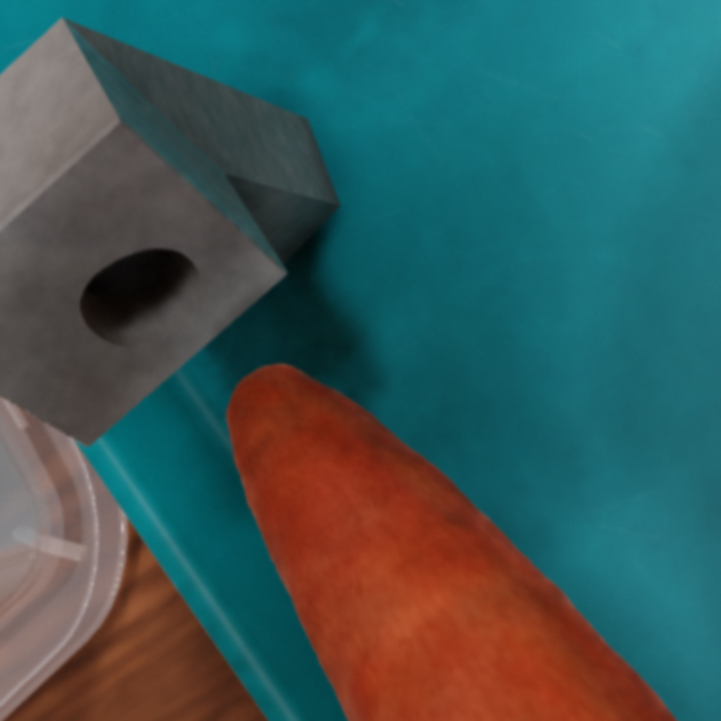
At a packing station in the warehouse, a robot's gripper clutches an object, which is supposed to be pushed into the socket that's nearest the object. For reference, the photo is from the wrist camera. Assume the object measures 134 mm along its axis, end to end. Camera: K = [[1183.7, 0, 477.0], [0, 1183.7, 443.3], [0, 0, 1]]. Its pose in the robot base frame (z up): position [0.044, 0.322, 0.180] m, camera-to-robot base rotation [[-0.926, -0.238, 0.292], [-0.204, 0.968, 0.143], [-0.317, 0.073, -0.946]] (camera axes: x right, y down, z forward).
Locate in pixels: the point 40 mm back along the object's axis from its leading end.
(428, 649)
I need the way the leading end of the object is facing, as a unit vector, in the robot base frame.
[0.77, -0.38, -0.51]
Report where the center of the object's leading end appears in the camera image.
(258, 383)
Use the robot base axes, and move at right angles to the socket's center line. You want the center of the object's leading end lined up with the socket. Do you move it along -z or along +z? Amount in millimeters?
+z, 4.4 mm
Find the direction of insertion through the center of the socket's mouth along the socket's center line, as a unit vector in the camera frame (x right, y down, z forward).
[-0.46, -0.65, 0.61]
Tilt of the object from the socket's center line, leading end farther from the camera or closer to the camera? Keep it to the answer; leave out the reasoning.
farther
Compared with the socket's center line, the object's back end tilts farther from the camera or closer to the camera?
closer
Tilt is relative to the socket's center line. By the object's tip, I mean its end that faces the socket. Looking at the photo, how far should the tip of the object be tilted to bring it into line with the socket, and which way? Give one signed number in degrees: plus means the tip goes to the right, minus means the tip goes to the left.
2°
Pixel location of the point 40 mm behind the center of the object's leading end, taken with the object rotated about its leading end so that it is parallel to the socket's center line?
(420, 673)
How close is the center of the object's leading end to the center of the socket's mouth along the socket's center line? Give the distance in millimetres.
18.9 mm
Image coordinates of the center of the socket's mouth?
(142, 297)
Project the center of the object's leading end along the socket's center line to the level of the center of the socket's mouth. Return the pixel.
(202, 282)
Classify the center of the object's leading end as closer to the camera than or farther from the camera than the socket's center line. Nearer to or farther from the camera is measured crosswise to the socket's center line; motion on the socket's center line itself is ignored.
farther
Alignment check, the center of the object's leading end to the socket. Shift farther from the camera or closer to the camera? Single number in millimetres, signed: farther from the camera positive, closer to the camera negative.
-1.7
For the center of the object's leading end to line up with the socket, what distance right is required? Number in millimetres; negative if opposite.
-6.7
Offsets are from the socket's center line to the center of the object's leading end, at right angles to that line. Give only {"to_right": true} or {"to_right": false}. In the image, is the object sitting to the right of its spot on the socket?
{"to_right": true}
